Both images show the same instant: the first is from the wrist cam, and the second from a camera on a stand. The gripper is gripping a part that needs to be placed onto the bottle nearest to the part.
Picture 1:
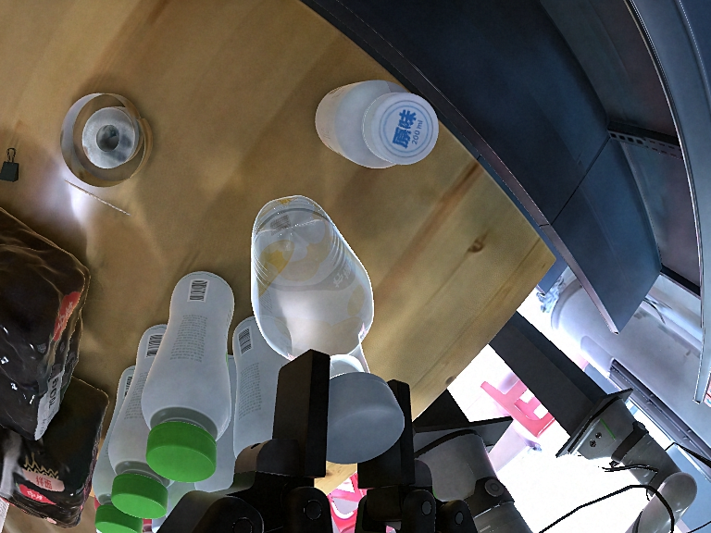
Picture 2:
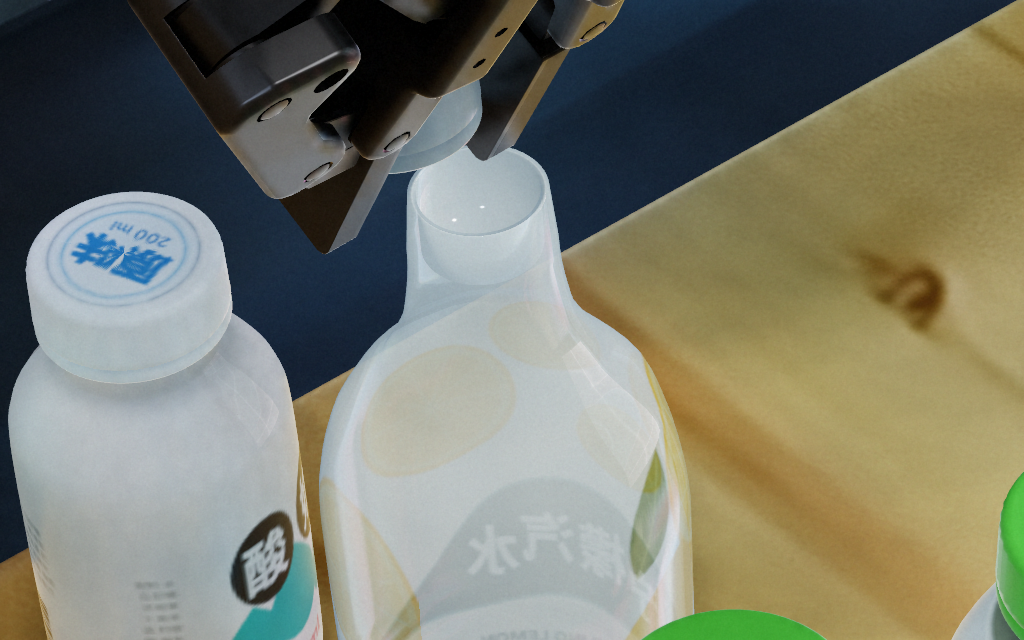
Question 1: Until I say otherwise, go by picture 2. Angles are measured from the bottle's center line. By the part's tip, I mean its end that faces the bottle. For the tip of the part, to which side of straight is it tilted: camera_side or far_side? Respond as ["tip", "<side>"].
["tip", "camera_side"]

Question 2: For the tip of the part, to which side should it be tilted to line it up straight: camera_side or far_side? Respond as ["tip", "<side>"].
["tip", "far_side"]

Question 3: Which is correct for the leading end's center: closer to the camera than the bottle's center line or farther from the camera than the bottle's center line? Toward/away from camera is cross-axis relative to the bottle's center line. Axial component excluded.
Farther

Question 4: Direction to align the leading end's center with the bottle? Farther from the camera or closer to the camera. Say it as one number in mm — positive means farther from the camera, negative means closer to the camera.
-1

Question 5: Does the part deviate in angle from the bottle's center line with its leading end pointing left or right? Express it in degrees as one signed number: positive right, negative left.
1

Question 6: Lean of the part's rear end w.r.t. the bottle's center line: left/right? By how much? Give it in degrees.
Left, 1 degree

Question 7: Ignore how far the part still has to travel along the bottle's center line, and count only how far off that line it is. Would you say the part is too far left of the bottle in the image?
Yes

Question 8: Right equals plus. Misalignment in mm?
-13 mm
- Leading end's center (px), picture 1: x=347, y=405
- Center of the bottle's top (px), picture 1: x=344, y=394
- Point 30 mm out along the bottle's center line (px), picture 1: x=366, y=454
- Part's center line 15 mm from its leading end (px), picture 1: x=361, y=438
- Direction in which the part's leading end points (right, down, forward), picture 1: [-0.29, -0.39, 0.87]
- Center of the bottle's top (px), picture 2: x=478, y=191
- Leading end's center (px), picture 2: x=394, y=118
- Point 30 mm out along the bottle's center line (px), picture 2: x=466, y=56
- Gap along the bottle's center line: 17 mm
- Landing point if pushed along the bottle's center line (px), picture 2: x=401, y=193
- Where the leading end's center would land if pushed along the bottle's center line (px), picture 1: x=336, y=372

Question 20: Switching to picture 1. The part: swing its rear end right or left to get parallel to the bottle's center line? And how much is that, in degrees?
Left, 2 degrees
